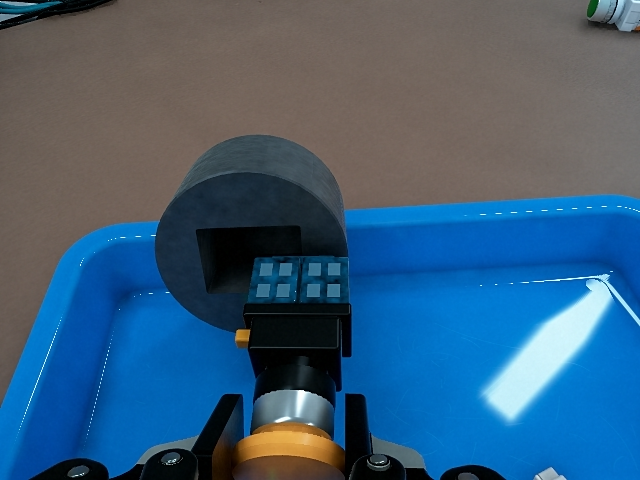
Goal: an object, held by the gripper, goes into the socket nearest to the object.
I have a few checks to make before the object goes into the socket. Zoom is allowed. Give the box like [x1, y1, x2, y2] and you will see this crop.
[140, 130, 490, 480]
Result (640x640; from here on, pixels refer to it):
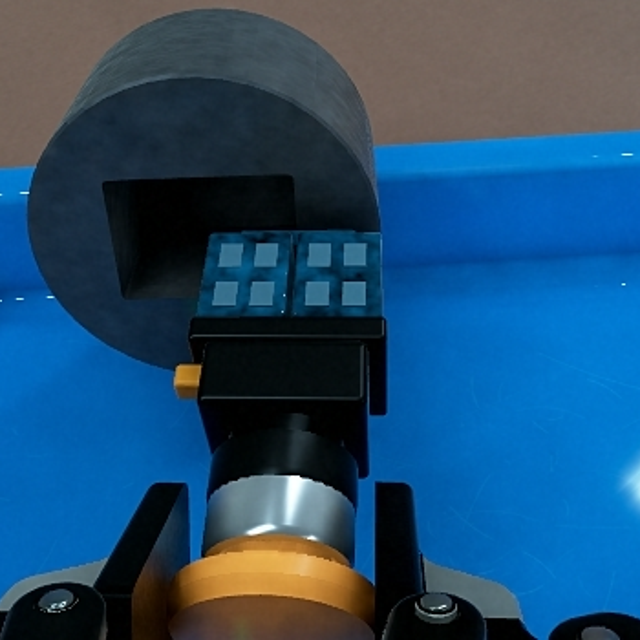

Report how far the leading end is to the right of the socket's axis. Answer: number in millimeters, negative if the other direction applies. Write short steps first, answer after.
Leading end at x=300, y=254, socket at x=204, y=239
Gap along the axis ≈ 3.1 mm
Pushed straight in, it lands at x=301, y=246
Its miss has a component of 96.7 px right
Scale that way ≈ 4.66 px/mm
Offset = 96.7 / 4.66 = 20.8 mm
Answer: 20.8

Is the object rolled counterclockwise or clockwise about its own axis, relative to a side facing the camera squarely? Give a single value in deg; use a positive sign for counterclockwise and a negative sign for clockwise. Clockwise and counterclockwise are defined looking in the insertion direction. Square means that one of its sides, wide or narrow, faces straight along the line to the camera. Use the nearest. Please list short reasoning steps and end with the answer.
Across its leading end, its midline runs from x=244, y=254 to x=357, y=254
Square to the camera, that would run from x=243, y=250 to x=357, y=258
So it's rolled about 7° counterclockwise
Answer: 7

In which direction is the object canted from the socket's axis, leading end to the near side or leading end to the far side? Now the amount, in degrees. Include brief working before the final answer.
If it were straight, the object would be seen about 33° from end-on
It's seen about 49° from end-on
Its back end leans 49 - 33 = 16° to the far side, so its leading end points to the near side
Answer: Near side, 16 degrees
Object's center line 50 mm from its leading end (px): x=284, y=470
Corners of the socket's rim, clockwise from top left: x=100, y=180, x=293, y=173, x=301, y=293, x=122, y=299
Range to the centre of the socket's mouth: 20.3 cm
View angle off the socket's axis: 32 degrees
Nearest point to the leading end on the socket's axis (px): x=202, y=246
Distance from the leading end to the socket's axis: 20.8 mm
